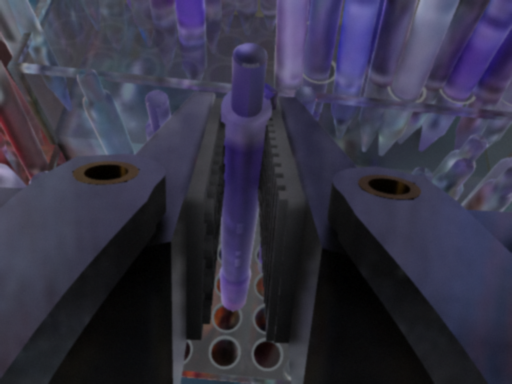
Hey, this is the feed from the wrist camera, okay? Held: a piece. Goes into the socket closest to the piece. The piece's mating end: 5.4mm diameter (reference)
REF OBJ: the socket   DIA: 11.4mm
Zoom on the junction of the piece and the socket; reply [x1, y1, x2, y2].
[180, 260, 280, 360]
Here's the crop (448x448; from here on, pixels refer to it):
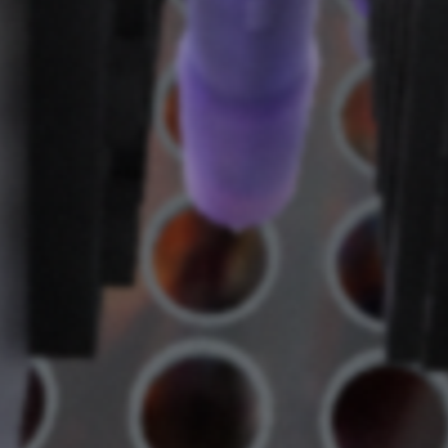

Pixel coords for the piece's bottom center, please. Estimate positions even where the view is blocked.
(237, 223)

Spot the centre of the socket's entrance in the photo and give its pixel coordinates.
(210, 254)

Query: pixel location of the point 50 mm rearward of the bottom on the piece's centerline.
(249, 32)

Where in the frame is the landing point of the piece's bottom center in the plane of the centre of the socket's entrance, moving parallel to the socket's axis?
(236, 231)

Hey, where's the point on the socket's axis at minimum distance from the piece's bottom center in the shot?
(210, 246)

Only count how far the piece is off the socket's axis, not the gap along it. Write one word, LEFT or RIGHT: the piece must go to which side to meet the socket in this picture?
LEFT

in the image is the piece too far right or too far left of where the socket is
too far right

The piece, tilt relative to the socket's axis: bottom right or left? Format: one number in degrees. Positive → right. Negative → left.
0

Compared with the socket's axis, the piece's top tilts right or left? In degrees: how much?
0 degrees

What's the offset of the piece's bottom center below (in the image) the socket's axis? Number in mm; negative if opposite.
-2

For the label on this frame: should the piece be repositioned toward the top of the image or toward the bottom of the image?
Bottom

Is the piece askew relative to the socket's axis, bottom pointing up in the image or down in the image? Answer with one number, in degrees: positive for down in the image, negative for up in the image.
2

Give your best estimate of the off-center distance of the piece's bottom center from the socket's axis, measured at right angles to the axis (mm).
3 mm
